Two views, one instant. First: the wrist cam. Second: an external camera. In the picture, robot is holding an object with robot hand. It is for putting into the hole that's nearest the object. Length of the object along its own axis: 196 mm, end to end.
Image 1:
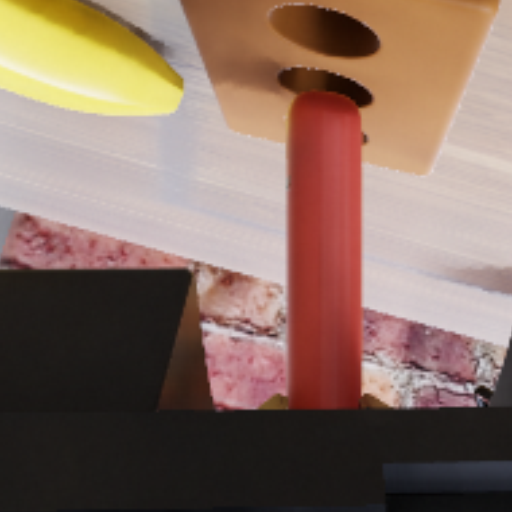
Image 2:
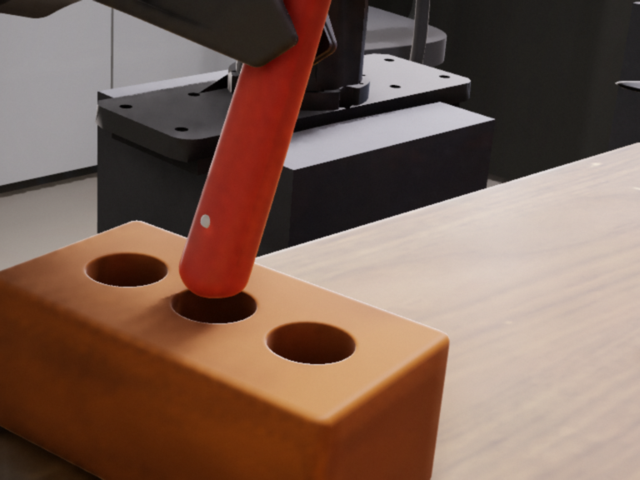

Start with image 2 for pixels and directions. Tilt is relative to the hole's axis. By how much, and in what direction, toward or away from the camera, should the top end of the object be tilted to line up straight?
4° toward the camera
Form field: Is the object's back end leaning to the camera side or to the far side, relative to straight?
The back end leans 4° to the far side.
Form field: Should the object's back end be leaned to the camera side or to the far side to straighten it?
The back end should be leaned 4° to the camera side.
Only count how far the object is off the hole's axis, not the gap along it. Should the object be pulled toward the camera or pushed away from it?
pulled
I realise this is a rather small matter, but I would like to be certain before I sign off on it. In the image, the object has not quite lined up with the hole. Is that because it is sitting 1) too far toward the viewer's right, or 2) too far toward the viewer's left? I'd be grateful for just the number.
2
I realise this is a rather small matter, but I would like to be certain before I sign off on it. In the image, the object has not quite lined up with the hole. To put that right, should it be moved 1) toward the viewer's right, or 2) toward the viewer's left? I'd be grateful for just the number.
1
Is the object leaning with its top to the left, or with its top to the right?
Top to the right
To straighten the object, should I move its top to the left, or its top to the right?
Top to the left
